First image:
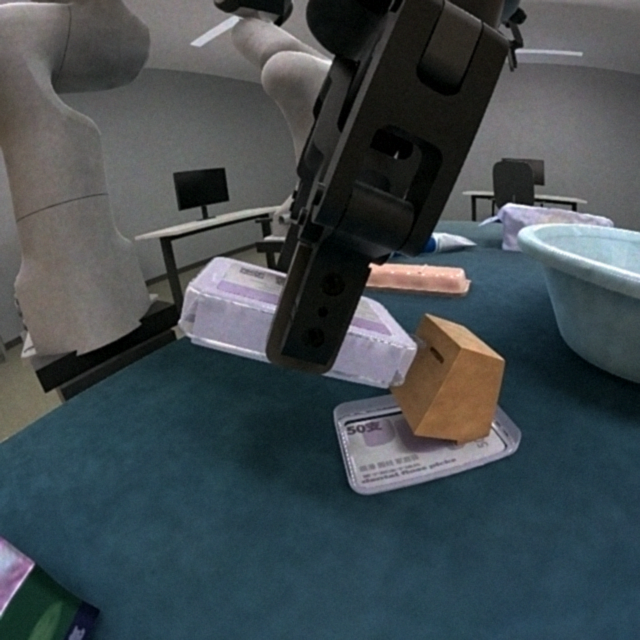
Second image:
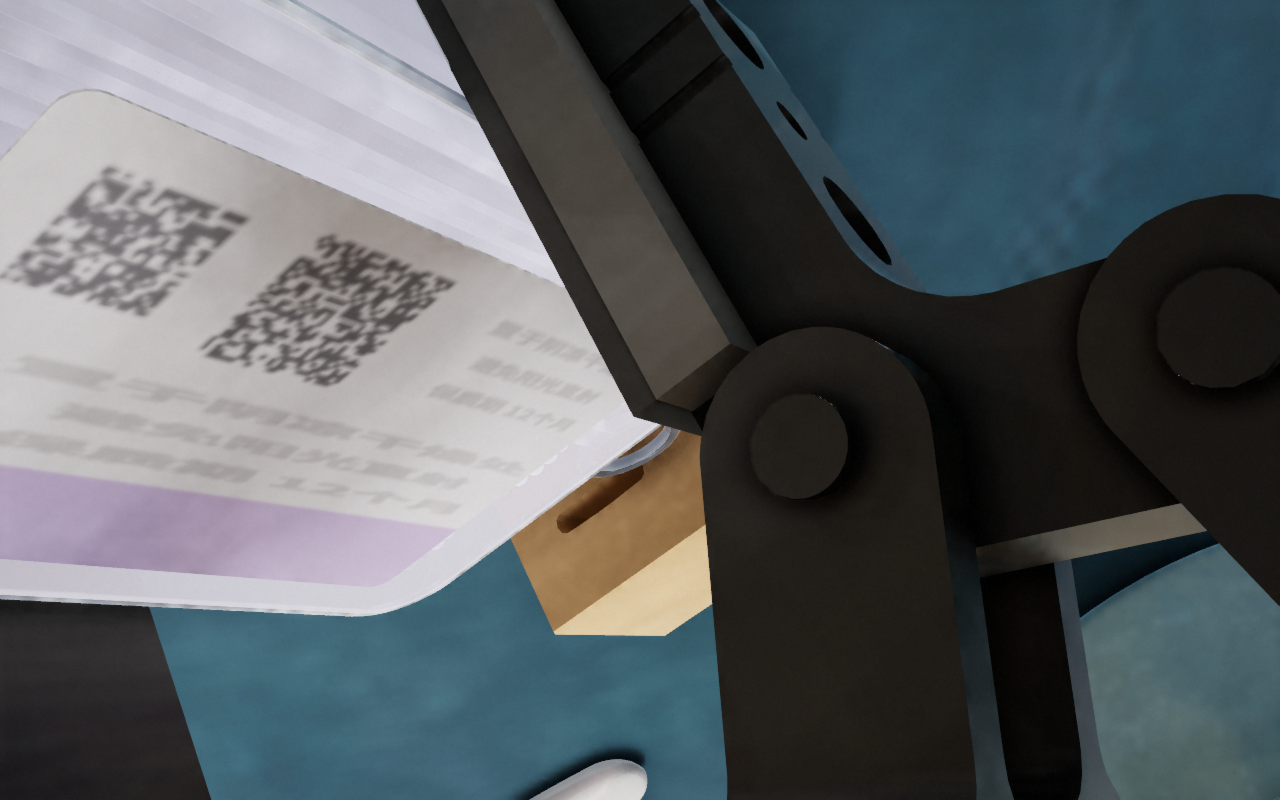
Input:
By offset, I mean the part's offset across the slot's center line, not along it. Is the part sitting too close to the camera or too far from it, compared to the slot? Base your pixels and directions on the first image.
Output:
Too far

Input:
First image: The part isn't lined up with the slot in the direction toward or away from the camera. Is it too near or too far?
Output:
Too far

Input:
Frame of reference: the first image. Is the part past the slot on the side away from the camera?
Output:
Yes

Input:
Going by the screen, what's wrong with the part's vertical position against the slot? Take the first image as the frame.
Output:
It's high
